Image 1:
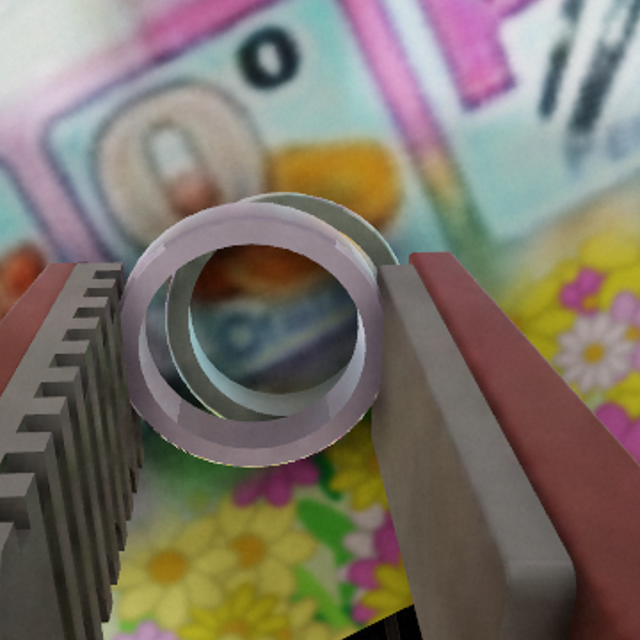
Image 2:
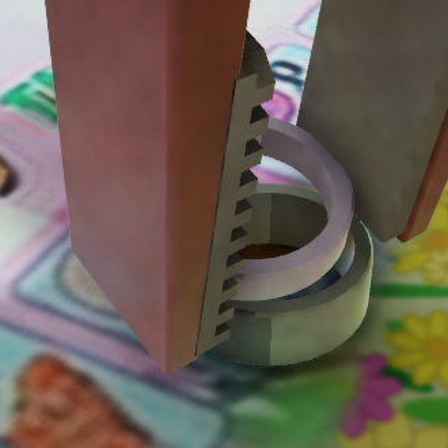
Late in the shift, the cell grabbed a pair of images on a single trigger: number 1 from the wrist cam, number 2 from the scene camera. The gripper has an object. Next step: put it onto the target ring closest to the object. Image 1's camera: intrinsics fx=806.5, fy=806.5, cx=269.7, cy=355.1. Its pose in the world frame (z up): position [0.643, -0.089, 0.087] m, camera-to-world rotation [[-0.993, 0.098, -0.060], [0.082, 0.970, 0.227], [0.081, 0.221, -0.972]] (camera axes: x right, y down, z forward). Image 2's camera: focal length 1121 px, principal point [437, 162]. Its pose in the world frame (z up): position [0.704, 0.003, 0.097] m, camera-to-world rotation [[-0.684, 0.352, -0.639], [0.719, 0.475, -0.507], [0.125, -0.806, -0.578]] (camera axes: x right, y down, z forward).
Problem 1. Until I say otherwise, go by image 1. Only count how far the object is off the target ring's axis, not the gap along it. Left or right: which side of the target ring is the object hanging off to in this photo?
left
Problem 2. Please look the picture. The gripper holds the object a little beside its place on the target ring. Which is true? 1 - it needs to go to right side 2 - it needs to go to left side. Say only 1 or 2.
1
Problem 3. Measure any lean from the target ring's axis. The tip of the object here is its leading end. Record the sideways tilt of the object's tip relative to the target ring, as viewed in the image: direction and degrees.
Right, 3°
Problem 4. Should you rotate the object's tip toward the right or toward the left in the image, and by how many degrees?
Toward the left, 3°
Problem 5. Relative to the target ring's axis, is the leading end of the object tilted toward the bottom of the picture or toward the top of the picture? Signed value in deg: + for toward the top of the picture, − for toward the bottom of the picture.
13
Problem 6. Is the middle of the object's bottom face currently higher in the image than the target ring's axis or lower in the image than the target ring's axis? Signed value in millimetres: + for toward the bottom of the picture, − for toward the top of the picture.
-0.2
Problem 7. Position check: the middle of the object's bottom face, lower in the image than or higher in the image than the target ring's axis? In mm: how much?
higher, 0.2 mm
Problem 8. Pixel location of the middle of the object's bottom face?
[252, 329]
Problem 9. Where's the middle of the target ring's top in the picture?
[289, 319]
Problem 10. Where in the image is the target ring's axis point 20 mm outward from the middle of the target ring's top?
[317, 367]
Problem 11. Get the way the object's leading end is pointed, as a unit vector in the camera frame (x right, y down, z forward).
[-0.02, -0.43, 0.90]
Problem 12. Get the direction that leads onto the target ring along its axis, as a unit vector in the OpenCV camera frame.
[-0.08, -0.22, 0.97]
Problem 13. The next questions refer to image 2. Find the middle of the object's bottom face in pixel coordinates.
[243, 215]
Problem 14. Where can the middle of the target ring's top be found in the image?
[271, 243]
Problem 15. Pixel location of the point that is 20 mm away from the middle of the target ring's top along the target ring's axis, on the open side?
[279, 103]
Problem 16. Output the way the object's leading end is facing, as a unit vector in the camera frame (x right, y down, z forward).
[-0.23, 0.65, 0.72]
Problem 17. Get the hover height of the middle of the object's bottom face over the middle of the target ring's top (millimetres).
5.9 mm
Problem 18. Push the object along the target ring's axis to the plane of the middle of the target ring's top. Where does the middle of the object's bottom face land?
[242, 254]
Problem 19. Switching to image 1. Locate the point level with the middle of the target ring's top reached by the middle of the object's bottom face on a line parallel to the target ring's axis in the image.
[248, 318]
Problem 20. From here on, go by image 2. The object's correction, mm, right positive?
3.4 mm
